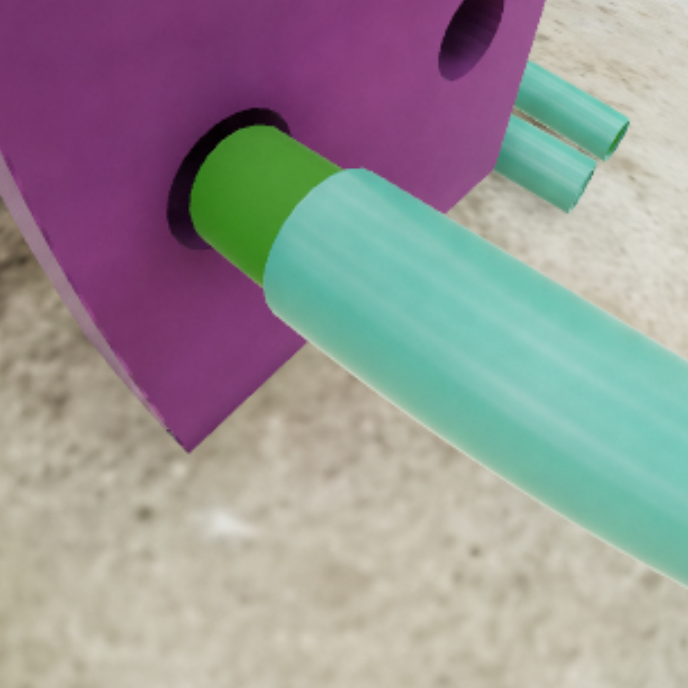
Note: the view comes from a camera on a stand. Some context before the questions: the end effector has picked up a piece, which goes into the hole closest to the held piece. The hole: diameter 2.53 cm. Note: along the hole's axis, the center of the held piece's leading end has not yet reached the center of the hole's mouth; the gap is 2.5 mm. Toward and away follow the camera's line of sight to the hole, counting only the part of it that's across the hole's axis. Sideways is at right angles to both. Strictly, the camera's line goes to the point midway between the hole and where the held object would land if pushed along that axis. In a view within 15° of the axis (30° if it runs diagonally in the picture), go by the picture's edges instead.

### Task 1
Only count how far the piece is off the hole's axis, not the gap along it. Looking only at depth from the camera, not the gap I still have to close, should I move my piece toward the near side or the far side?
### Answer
Toward the far side.

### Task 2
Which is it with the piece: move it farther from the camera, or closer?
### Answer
Move it farther from the camera, 2 mm.

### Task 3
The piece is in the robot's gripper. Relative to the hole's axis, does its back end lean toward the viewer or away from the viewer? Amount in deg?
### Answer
toward, 3 degrees

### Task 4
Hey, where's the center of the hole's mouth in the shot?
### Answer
(233, 181)

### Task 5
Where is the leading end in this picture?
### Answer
(239, 183)

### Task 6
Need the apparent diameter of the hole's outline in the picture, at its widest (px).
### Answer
164 px

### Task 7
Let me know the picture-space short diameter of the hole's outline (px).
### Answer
96 px

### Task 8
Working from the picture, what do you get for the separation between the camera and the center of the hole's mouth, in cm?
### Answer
9.1 cm

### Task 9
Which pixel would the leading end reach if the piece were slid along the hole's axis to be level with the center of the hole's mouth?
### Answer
(229, 175)

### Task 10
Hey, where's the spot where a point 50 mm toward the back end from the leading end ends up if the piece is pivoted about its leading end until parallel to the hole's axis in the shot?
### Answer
(516, 391)

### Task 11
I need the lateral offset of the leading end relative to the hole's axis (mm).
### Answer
2 mm
